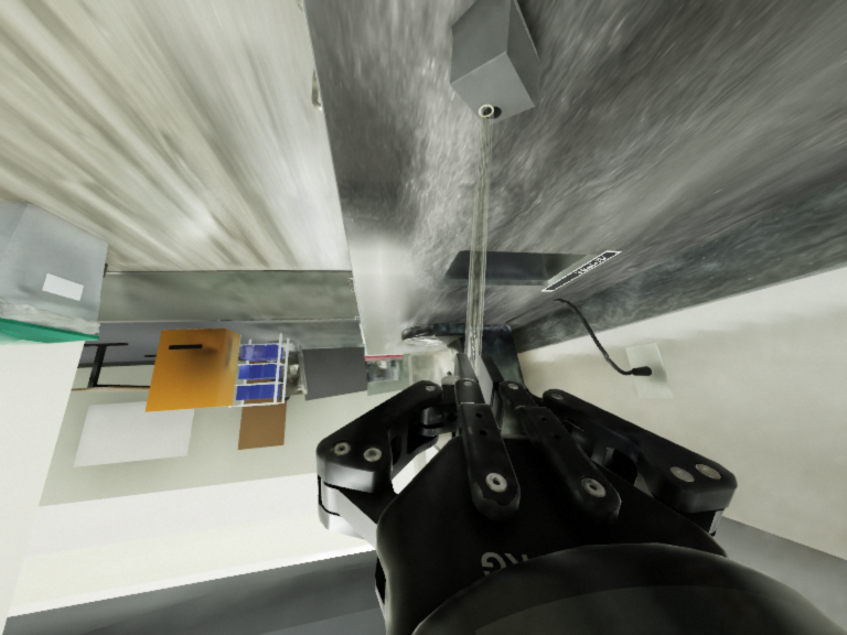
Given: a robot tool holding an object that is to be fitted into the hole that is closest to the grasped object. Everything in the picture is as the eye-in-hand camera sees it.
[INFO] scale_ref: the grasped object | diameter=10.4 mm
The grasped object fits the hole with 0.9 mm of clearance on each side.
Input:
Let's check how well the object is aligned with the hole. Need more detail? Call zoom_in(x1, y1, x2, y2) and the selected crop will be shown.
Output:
zoom_in(440, 60, 560, 180)
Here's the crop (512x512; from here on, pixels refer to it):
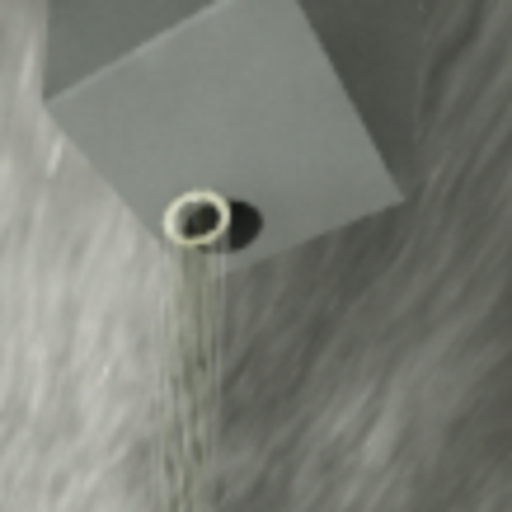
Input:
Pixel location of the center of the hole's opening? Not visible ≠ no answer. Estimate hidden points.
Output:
(223,228)
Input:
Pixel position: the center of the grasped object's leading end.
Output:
(196,218)
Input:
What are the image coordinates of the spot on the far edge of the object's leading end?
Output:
(194,244)
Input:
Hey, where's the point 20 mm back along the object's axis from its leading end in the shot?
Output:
(189,340)
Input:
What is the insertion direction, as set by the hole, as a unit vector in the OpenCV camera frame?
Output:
[0.06, -1.00, -0.07]
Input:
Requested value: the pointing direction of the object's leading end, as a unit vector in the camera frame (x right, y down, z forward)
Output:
[0.06, -1.00, 0.05]
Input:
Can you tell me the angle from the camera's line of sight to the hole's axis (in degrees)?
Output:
56°
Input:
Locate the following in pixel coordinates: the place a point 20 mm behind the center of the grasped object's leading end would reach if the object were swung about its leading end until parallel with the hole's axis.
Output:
(186,350)
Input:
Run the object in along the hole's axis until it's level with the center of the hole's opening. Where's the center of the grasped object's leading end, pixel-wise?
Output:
(196,212)
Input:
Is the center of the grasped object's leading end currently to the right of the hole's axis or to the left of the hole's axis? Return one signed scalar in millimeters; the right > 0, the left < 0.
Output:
-4.3
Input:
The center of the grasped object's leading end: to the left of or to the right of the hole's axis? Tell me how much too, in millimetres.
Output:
left, 4.3 mm
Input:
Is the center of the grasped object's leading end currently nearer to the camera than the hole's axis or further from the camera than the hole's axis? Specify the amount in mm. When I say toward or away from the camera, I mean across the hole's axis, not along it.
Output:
nearer, 3.8 mm
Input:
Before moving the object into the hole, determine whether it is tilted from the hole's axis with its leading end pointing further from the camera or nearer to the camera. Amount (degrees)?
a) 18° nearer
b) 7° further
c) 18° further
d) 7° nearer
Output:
b
